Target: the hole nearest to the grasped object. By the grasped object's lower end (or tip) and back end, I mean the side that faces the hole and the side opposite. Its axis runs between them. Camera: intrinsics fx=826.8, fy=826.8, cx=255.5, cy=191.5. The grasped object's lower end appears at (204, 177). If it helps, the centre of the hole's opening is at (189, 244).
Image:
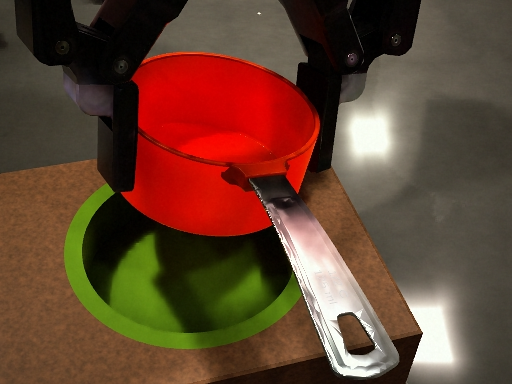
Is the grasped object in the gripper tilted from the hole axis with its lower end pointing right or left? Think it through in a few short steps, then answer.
Lower end at (204, 177)
30 mm back along its center line: (217, 111)
If it were straight, that would be at (206, 116)
The difference has a component of 10.9 px right
At about 2.82 px/mm, that's 10.9 / 2.82 = 3.9 mm
Its back end leans asin(3.9 / 30) = 7° that way, so its lower end points left
Answer: left

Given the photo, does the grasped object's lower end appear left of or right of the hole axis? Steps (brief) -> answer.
Lower end at (204, 177), hole at (189, 244)
Gap along the axis ≈ 6.2 mm
Pushed straight in, it lands at (204, 189)
Its miss has a component of 13.7 px right
Scale that way ≈ 2.7 px/mm
Offset = 13.7 / 2.7 = 5.1 mm
Answer: right

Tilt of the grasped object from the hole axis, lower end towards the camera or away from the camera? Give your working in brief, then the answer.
If it were straight, the grasped object would be seen about 47° from end-on
It's seen about 54° from end-on
Its back end leans 54 - 47 = 7° away from the camera, so its lower end points towards the camera
Answer: towards

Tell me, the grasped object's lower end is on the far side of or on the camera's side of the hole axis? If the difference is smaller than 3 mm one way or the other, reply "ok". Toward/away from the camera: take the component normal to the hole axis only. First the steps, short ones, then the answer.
Lower end at (204, 177), hole at (189, 244)
Gap along the axis ≈ 6.2 mm
Pushed straight in, it lands at (204, 189)
Its miss has a component of 55.6 px away from the camera
Scale that way ≈ 1.95 px/mm
Offset = 55.6 / 1.95 = 28.5 mm
Answer: far side
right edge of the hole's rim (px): (295, 246)
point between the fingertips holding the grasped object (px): (216, 192)
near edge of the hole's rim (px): (186, 332)
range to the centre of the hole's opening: 29.8 cm
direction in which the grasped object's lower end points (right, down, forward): [-0.19, 0.78, 0.60]
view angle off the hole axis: 42°
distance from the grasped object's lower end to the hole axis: 29.0 mm
